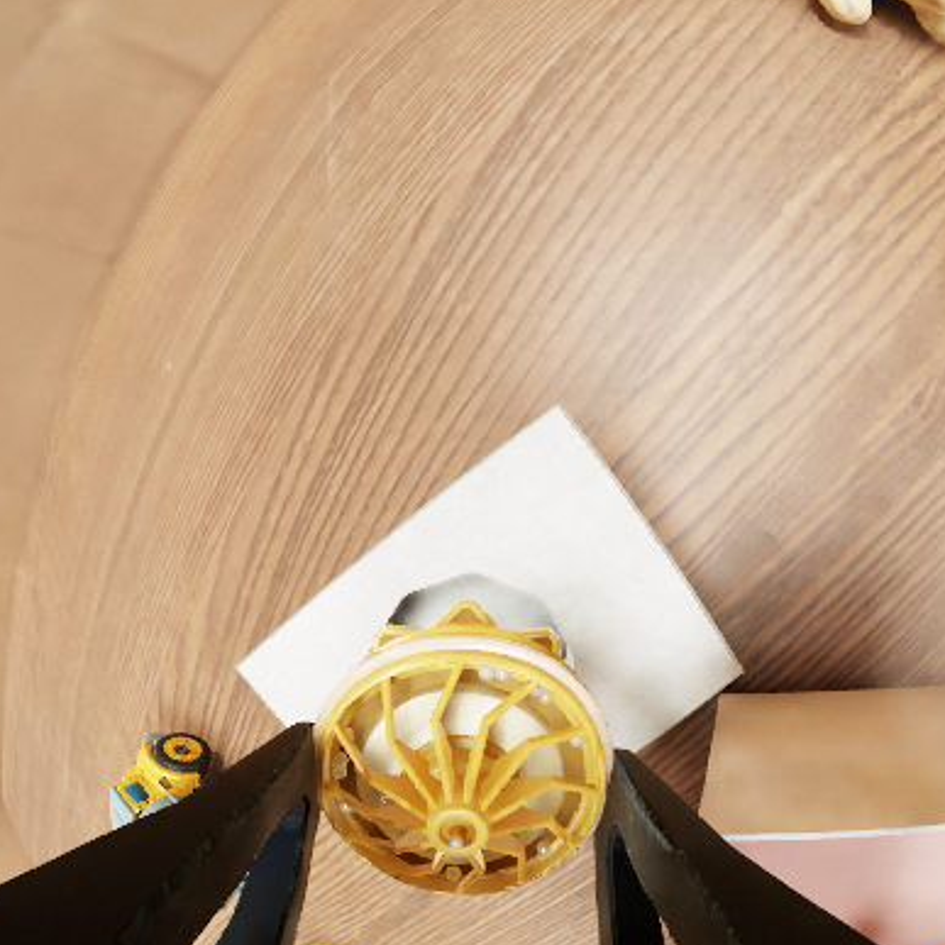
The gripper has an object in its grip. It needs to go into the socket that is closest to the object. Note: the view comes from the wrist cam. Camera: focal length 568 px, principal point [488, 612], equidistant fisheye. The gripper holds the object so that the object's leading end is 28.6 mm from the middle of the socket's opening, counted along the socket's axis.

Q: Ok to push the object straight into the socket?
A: Not yet. Tilt the object's tail end 4° to the near side, pivoting on its leading end. Then slide it straight in.
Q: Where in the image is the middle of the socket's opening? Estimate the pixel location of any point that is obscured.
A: [470, 675]
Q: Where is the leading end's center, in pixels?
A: [464, 721]
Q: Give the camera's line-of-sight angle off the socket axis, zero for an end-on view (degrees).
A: 19°
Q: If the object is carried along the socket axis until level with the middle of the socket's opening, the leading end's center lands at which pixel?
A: [468, 676]
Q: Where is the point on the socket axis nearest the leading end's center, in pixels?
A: [467, 721]
